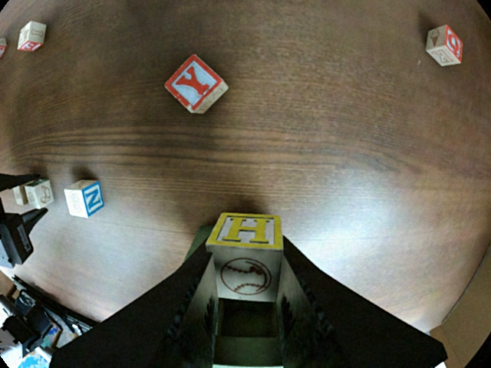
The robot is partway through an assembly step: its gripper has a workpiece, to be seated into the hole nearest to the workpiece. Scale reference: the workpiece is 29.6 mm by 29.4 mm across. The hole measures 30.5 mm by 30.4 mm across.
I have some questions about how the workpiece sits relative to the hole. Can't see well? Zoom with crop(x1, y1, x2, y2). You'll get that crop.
crop(180, 208, 340, 368)
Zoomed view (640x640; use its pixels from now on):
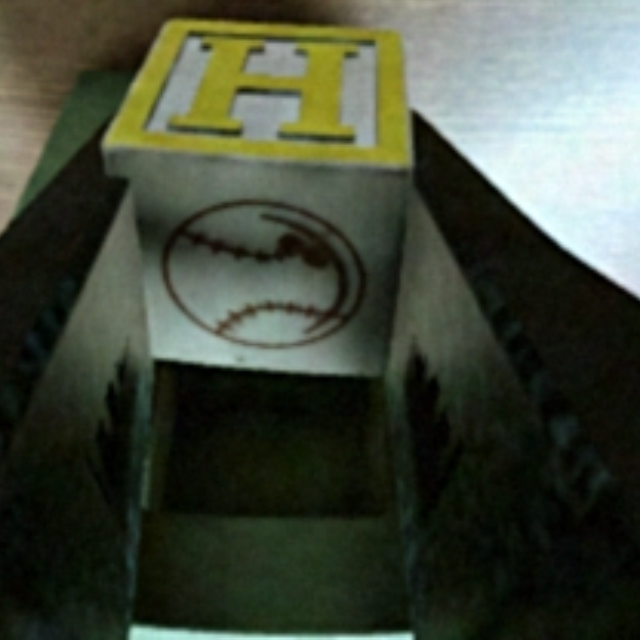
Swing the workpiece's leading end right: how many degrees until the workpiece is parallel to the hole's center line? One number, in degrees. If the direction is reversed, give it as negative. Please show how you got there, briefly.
Leading end at [270, 285]
30 mm back along its center line: [270, 82]
If it were straight, that would be at [272, 84]
The difference has a component of 1.2 px left
At about 9.37 px/mm, that's 1.2 / 9.37 = 0.1 mm
Its back end leans asin(0.1 / 30) = 0° that way
Answer: 0
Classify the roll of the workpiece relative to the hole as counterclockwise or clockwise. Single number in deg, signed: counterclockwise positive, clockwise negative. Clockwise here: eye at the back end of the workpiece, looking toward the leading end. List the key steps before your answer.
Across its leading end, its midline runs from [154, 274] to [388, 291]
Matched to the hole, that would run from [153, 280] to [388, 285]
So it's rolled about 5° clockwise
Answer: -5
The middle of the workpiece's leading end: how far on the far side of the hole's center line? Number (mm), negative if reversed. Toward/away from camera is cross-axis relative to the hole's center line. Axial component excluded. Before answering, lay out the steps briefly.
Leading end at [270, 285], hole at [267, 424]
Gap along the axis ≈ 20.0 mm
Pushed straight in, it lands at [269, 382]
Its miss has a component of 42.4 px to the far side
Scale that way ≈ 5.46 px/mm
Offset = 42.4 / 5.46 = 7.8 mm
Answer: 7.8
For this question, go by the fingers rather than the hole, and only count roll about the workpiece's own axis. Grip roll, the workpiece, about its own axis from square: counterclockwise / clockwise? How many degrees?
clockwise, 8°
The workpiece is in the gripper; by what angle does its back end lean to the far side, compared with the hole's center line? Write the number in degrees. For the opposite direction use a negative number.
1
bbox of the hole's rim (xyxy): [137, 339, 389, 517]
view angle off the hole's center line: 36°
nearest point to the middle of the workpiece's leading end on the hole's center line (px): [268, 329]
